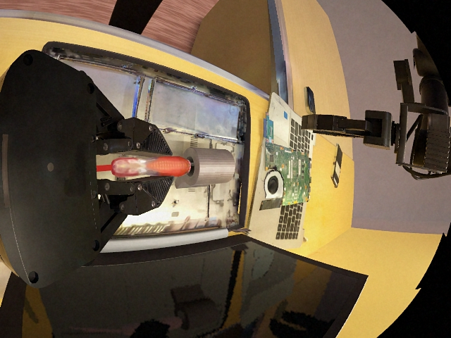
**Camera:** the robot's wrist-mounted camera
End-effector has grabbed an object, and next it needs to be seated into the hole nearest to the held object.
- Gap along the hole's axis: 5.5 mm
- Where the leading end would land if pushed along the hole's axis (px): [192, 165]
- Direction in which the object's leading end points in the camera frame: [0.77, -0.03, 0.64]
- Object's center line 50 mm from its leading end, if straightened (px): [147, 166]
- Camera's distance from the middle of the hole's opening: 23.9 cm
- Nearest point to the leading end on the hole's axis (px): [185, 166]
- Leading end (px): [188, 165]
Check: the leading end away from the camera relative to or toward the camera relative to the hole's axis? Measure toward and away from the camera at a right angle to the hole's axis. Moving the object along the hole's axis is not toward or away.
Toward
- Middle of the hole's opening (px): [189, 166]
